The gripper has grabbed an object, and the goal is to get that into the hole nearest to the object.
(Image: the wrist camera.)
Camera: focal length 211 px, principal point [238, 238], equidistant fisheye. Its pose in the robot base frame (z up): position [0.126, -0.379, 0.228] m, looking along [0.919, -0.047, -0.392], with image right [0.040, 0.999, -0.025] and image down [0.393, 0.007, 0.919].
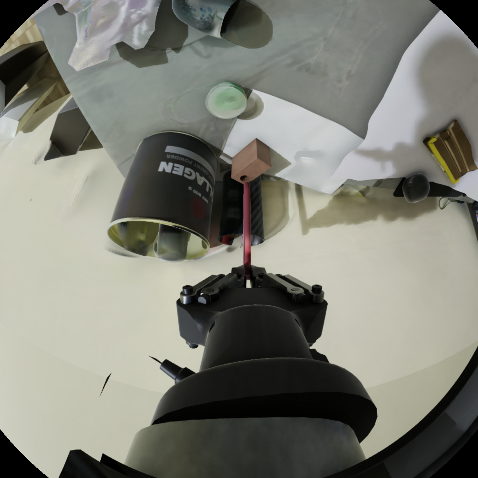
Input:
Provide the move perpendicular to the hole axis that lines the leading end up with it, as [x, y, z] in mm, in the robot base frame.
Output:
[-3.0, -2.8, 0.0]

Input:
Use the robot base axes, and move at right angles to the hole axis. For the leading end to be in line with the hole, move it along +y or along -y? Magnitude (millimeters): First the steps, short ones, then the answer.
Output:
Move right ≈ -2.9 mm, along [0.02, 1.00, 0.00]
Move to the far side ≈ -3.0 mm, along [1.00, -0.02, 0.00]
y: -2.9 × 1.0 + -3.0 × -0.02 = -2.8 mm
Answer: 2.8 mm -y

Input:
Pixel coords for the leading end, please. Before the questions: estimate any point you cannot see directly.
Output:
[246, 183]

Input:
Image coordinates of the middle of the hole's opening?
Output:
[244, 178]

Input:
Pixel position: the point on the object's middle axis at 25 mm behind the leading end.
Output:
[246, 198]

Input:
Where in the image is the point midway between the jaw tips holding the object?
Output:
[247, 266]

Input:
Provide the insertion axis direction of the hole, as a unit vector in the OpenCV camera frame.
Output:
[0.03, -0.92, 0.39]

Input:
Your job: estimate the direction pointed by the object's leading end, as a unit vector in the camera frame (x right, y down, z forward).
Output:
[0.01, -0.91, 0.41]

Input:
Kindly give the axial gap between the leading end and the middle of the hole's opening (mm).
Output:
6.7

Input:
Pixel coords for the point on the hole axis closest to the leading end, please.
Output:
[244, 182]

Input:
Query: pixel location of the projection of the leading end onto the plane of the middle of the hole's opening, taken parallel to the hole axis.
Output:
[246, 179]
